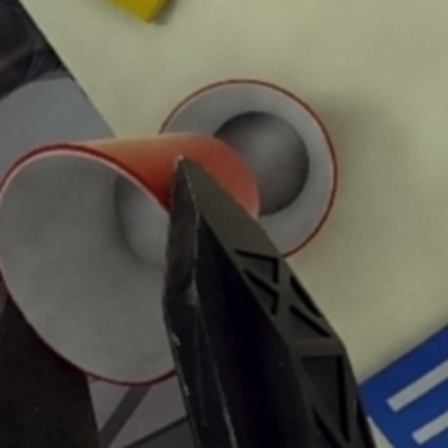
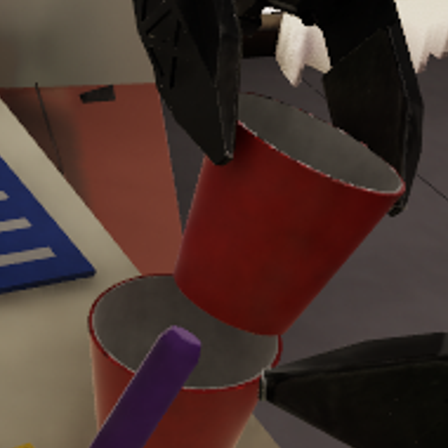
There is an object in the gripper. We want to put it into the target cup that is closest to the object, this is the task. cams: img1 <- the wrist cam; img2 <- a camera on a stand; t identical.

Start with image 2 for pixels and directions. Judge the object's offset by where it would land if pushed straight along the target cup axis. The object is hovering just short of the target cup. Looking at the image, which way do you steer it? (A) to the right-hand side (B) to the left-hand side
B
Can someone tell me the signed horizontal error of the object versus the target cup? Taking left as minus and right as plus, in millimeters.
+10.5 mm
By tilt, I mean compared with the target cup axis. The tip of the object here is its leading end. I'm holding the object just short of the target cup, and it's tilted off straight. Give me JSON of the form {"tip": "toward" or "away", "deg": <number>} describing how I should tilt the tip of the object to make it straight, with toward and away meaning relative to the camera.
{"tip": "away", "deg": 12}
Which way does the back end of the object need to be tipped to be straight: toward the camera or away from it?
The back end needs to be tipped toward the camera.
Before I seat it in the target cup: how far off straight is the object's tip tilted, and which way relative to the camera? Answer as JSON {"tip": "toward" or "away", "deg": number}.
{"tip": "toward", "deg": 12}
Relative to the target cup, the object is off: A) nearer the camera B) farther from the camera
B
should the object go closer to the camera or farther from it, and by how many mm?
closer to the camera, 4.5 mm
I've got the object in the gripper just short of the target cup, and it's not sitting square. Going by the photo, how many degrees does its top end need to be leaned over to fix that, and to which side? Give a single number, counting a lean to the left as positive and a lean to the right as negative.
15°
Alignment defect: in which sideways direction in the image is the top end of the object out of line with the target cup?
Right
